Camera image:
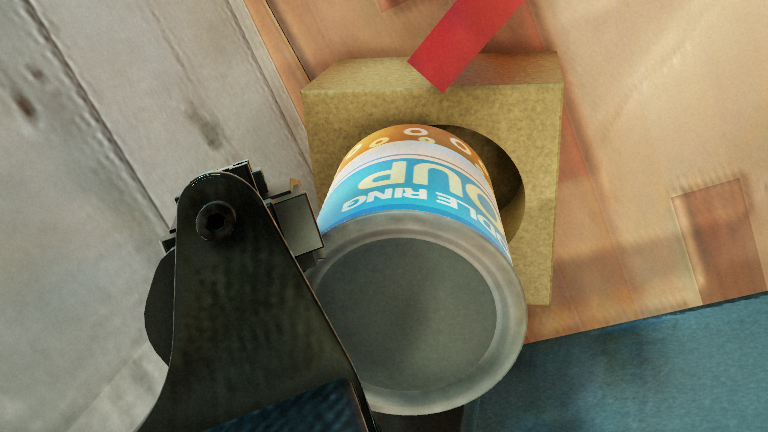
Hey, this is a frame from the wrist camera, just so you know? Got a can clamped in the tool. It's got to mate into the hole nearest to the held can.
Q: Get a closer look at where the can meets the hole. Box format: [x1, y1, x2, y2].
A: [170, 40, 530, 400]
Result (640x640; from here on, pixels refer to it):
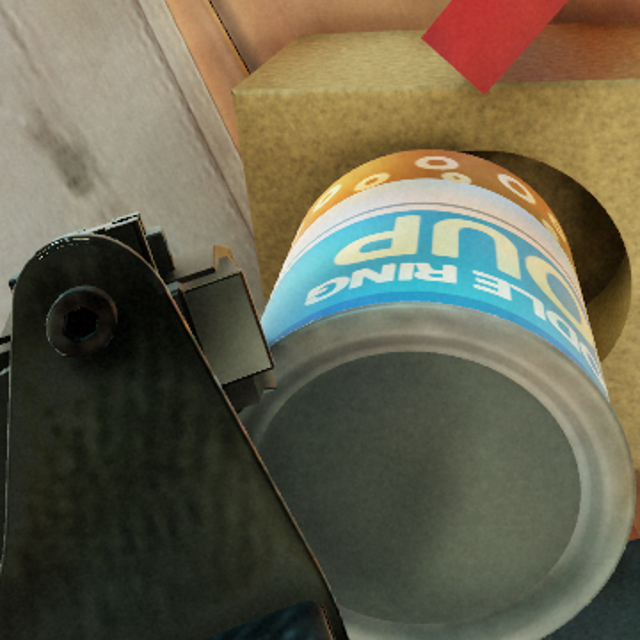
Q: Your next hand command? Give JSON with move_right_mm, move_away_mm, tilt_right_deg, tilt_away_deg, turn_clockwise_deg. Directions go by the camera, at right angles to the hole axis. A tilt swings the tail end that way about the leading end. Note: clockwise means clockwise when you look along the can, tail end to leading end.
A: {"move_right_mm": 11.9, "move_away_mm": 0.3, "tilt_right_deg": -7, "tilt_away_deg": 5, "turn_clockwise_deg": 0}
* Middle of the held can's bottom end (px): (429, 288)
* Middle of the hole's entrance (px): (486, 286)
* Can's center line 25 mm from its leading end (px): (426, 338)
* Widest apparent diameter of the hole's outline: 285 px
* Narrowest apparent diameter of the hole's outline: 252 px
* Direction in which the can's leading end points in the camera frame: [0.07, -0.42, 0.90]
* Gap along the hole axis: 10.2 mm
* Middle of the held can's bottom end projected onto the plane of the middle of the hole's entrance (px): (437, 268)
